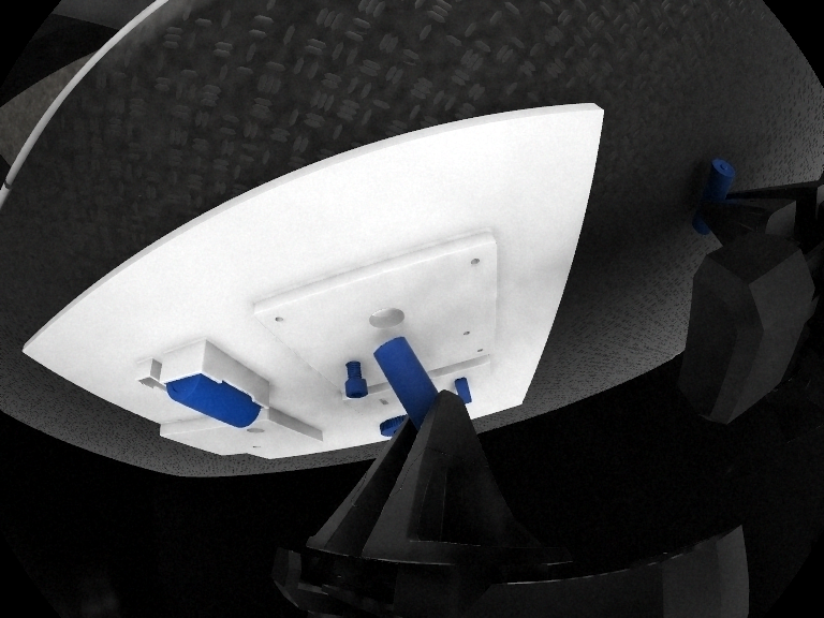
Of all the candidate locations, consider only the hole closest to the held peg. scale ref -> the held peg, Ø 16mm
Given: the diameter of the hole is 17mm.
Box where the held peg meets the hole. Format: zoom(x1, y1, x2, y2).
zoom(290, 260, 480, 450)
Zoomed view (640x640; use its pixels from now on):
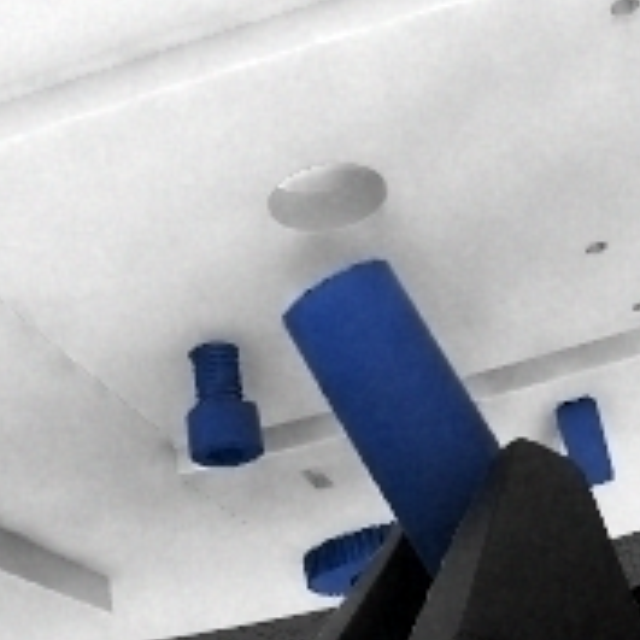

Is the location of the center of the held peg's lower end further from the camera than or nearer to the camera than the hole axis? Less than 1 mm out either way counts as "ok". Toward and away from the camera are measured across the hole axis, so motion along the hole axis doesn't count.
Nearer

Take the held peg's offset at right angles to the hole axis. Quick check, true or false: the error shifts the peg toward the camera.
True

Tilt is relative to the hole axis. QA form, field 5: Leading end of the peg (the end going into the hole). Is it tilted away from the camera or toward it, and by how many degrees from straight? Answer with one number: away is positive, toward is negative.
-14°
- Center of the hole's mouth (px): (328, 200)
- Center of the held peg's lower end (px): (334, 289)
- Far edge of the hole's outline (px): (333, 231)
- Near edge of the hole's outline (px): (322, 166)
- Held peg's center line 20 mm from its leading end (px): (412, 422)
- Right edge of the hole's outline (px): (387, 189)
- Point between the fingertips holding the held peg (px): (493, 474)
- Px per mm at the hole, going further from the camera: 3.8
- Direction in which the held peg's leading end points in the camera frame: [-0.51, -0.81, 0.29]
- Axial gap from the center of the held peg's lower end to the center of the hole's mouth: 17.7 mm
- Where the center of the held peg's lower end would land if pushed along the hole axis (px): (314, 178)
